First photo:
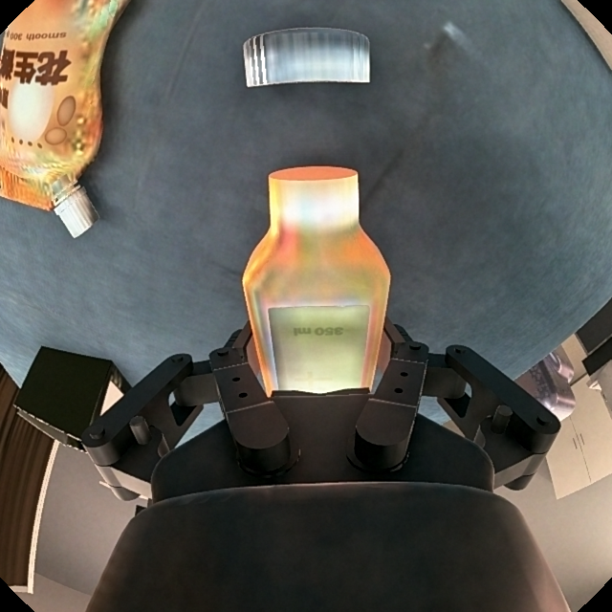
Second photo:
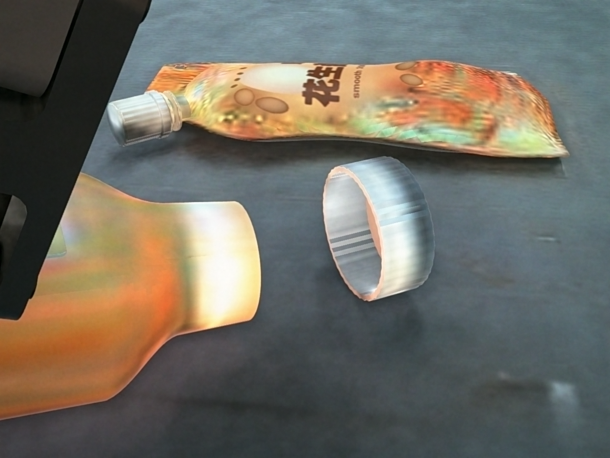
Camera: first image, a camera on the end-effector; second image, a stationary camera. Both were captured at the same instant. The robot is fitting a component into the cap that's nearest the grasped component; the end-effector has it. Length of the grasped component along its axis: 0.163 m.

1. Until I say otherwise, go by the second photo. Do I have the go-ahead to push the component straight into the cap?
No. Swing the component's rear end 7 degrees down in the image and 5 degrees away from the camera, pivoting on its leading end. Then slide it straight in.

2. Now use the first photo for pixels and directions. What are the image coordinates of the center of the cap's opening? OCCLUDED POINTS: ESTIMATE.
(308, 81)

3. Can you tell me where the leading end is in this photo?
(313, 172)

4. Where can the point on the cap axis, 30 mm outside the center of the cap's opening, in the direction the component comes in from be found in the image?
(311, 160)

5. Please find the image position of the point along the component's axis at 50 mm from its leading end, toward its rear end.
(316, 284)

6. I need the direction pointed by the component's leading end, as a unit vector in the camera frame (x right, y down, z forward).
[-0.04, -0.81, -0.59]

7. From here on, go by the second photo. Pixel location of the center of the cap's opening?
(351, 234)

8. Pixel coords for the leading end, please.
(239, 261)

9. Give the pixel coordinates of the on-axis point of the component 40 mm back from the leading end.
(89, 278)

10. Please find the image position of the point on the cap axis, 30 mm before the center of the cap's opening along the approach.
(254, 258)

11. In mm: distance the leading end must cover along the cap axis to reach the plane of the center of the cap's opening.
34.7 mm

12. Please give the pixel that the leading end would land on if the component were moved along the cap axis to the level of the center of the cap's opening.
(351, 233)

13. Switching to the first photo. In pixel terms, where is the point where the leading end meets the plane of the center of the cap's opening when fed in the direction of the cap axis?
(309, 81)

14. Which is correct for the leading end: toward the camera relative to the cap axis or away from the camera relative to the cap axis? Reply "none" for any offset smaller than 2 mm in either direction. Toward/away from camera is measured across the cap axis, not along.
none
